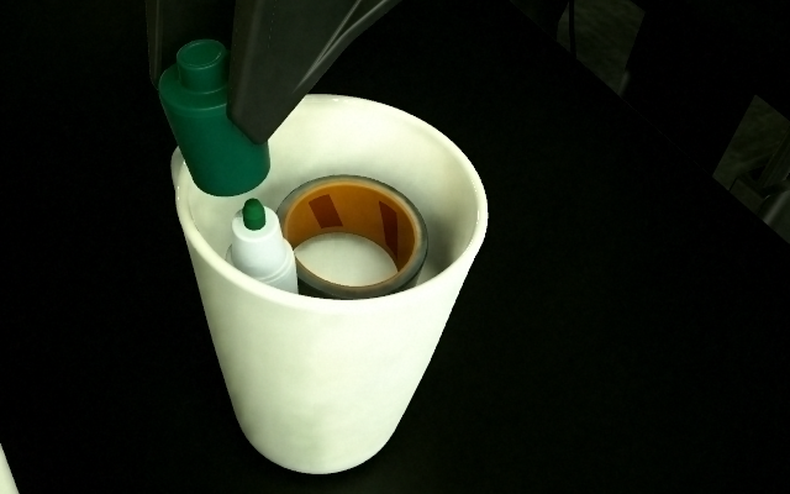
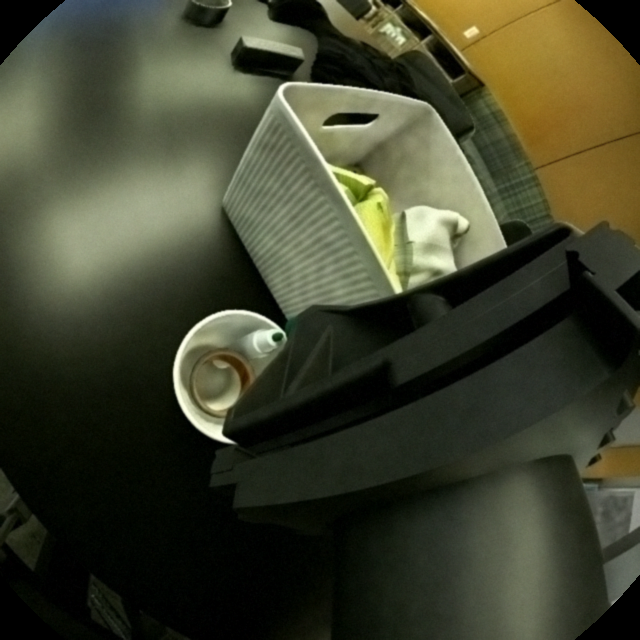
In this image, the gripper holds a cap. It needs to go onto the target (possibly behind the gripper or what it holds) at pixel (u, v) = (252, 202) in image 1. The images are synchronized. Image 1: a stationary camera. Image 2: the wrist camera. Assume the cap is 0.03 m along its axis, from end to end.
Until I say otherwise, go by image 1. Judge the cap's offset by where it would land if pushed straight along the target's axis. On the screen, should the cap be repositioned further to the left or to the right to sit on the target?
It should be repositioned further to the right.
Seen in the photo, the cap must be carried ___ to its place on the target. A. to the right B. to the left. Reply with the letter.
A
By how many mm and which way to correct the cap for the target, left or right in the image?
4.3 mm right
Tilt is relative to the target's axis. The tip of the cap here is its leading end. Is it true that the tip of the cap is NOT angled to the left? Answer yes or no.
yes
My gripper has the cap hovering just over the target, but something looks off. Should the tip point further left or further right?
Further left.
